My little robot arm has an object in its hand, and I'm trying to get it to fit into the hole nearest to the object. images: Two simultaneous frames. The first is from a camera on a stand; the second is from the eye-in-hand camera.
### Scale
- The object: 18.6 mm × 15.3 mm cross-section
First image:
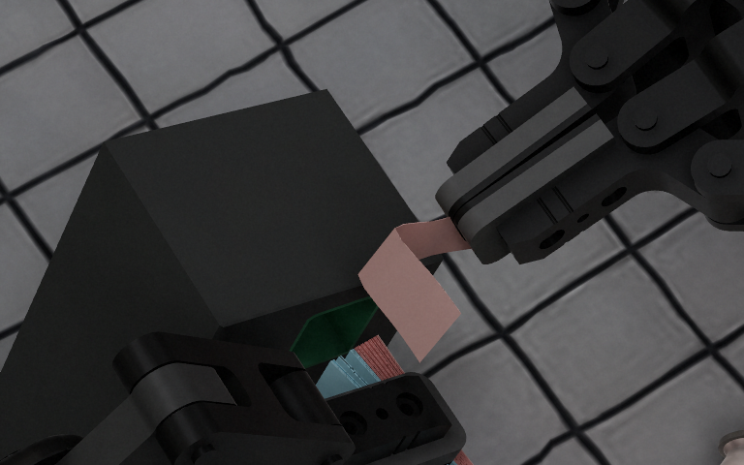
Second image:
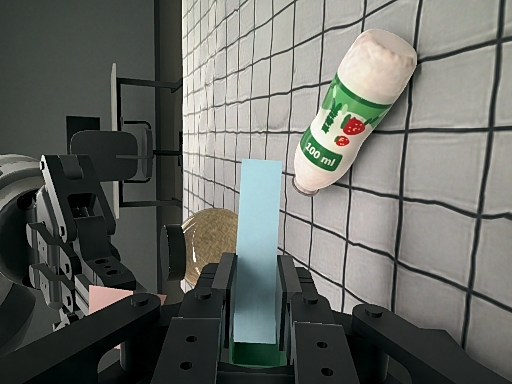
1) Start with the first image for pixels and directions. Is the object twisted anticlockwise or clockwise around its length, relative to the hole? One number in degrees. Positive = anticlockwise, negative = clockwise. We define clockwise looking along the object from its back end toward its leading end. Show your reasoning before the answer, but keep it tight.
Across its leading end, its midline runs from [317, 381] to [361, 354]
Matched to the hole, that would run from [317, 381] to [361, 354]
So it's rolled about 0°
So: 0

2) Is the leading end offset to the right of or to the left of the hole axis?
Left

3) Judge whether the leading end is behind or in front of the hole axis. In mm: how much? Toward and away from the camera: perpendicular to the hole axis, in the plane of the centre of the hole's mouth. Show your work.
The first image: leading end at [340, 368], hole at [329, 335]
The second image: leading end at [253, 335], hole at [259, 349]
Let g be the gap along the axis, d the offset away from the first image's camera, and s the offset to the right in the first image
s ≈ -2.2 mm
In the first image it looks 7.5 mm out along the axis: 0.93 g + 0.36 d = 7.5
In the second image it looks -2.9 mm across the axis (right is positive): 0.76 d - 0.65 s = -2.9
Solving: g = 10.3 mm, d = -5.7 mm
So: In front, 5.7 mm

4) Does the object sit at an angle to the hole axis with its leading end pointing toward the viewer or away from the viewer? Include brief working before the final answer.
Leading end at [340, 368]
10 mm back along its center line: [368, 399]
If it were straight, that would be at [362, 402]
The difference has a component of 1.7 px away from the viewer
At about 1.46 px/mm, that's 1.7 / 1.46 = 1.2 mm
Its back end leans asin(1.2 / 10) = 7° that way, so its leading end points toward the viewer
So: Toward

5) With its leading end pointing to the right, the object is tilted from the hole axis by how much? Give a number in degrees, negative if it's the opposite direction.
-9

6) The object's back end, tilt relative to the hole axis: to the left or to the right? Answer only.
Right

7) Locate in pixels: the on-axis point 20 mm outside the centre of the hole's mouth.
[373, 403]

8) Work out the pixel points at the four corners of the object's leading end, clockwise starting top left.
[331, 359], [375, 332], [348, 376], [304, 403]

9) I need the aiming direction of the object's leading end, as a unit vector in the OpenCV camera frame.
[-0.66, -0.70, 0.27]

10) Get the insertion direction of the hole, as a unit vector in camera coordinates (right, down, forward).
[-0.52, -0.76, 0.39]

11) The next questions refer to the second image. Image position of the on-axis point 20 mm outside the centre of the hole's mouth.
[262, 308]

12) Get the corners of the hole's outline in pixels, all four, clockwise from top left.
[233, 334], [284, 337], [288, 366], [230, 363]

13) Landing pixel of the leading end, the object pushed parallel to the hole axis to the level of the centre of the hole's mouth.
[252, 356]

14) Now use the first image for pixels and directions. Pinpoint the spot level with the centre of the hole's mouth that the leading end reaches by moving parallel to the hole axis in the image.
[317, 333]
